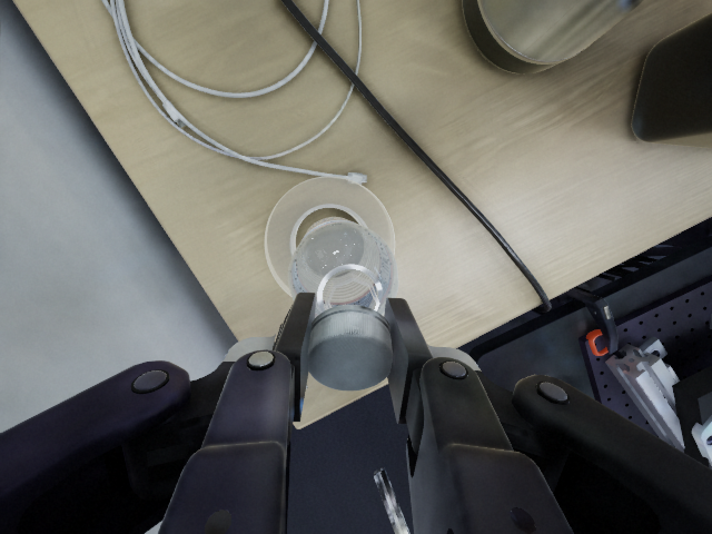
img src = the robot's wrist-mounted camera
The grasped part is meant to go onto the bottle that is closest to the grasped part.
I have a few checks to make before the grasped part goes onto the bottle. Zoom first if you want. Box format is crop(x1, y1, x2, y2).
crop(260, 270, 420, 430)
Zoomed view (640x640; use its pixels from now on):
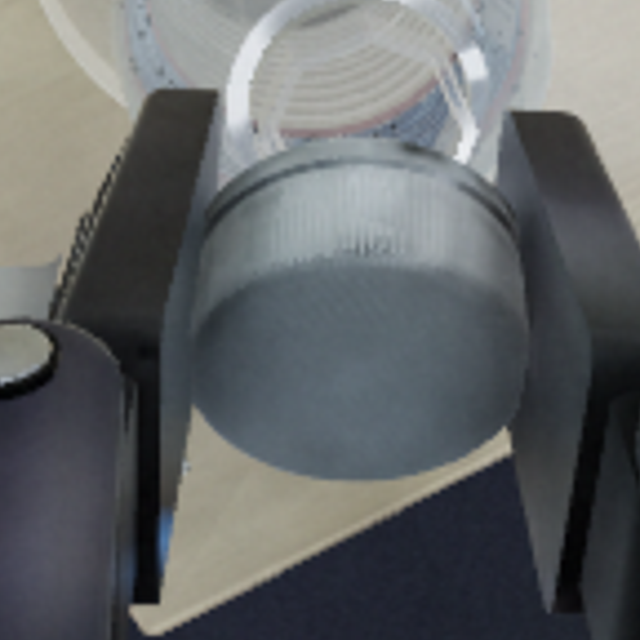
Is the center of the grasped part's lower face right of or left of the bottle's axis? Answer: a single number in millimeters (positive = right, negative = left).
-4.2
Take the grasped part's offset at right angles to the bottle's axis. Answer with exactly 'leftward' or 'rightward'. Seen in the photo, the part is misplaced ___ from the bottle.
leftward
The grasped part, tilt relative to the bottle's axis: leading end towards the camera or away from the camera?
towards
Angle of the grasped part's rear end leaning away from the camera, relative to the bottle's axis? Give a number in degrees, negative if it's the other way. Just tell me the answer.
19
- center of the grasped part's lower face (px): (359, 263)
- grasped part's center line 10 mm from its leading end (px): (359, 358)
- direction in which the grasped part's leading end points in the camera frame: [-0.02, -0.53, 0.85]
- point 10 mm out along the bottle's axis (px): (381, 169)
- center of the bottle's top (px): (369, 136)
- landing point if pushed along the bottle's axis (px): (336, 165)
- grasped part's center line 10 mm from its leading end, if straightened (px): (372, 320)
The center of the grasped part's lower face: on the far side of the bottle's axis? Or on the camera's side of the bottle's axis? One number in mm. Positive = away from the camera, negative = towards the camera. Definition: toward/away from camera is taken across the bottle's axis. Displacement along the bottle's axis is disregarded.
2.1
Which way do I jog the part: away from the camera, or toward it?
toward
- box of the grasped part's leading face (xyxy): [192, 134, 524, 374]
